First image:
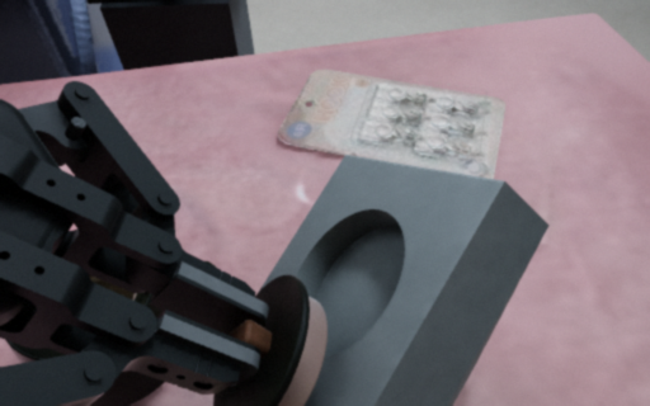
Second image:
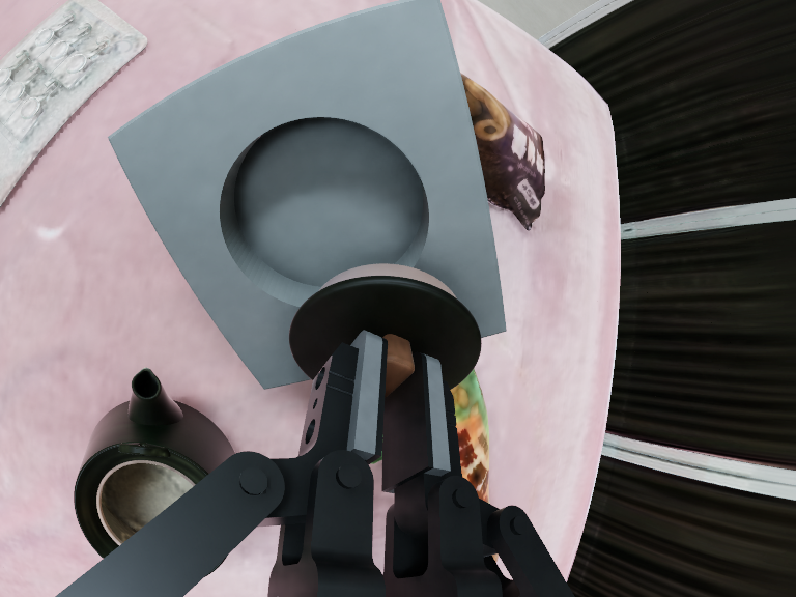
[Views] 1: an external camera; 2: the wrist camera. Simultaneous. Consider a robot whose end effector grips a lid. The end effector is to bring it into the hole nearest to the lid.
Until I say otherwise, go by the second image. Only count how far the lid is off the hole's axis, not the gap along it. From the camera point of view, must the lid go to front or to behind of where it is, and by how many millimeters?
To front, 31.4 mm

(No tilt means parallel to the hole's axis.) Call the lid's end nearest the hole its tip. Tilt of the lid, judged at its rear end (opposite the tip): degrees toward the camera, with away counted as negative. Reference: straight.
-7°

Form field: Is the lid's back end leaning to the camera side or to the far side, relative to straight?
The back end leans 7° to the far side.

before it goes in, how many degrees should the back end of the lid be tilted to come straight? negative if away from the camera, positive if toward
+7°

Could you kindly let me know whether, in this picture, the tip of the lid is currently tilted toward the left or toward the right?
The tip is tilted toward the right.

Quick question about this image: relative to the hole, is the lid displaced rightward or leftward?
It's displaced rightward.
